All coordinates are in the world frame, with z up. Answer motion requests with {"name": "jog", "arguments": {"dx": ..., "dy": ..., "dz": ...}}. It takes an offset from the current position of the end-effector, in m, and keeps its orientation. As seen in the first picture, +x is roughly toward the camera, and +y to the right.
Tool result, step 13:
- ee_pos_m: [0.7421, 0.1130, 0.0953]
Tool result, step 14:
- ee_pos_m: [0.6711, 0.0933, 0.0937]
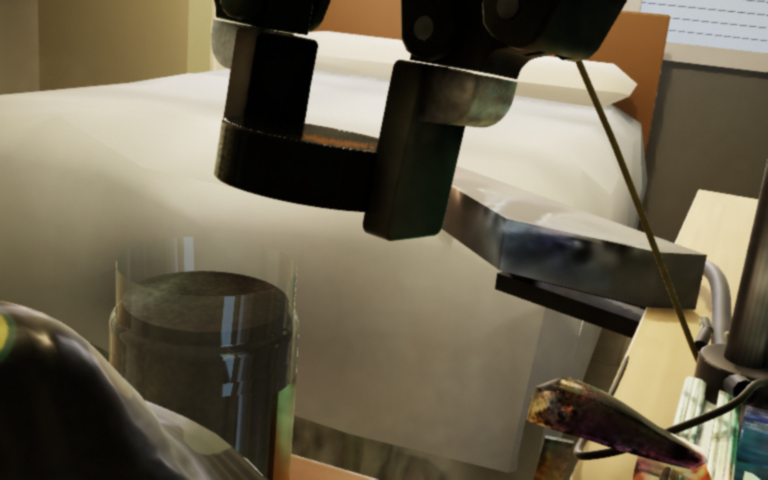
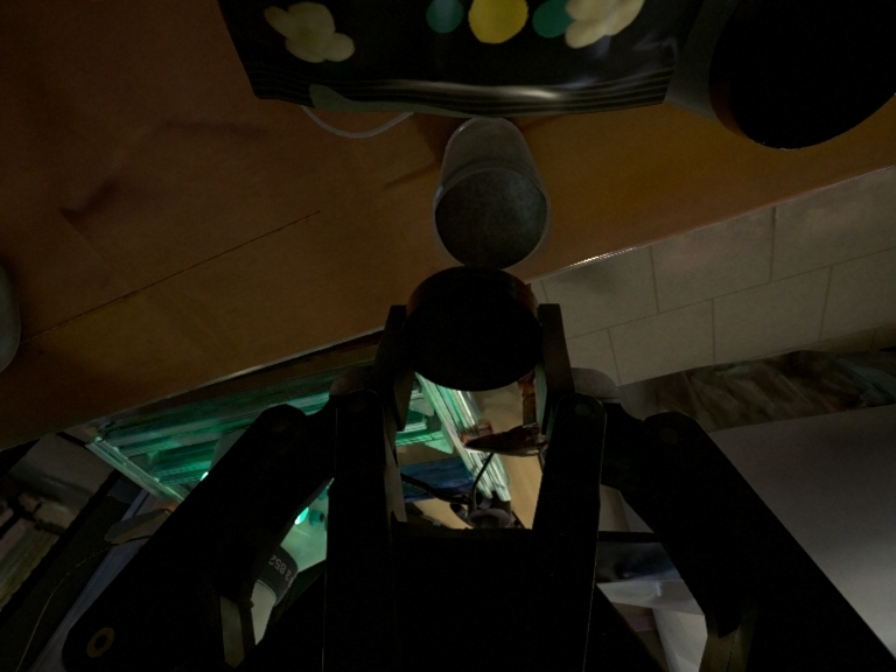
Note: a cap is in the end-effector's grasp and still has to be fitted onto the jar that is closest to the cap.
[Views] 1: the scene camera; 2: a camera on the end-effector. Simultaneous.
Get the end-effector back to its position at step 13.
{"name": "jog", "arguments": {"dx": 0.0710, "dy": 0.0197, "dz": 0.0016}}
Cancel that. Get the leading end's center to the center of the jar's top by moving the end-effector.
{"name": "jog", "arguments": {"dx": 0.0131, "dy": -0.0210, "dz": -0.0239}}
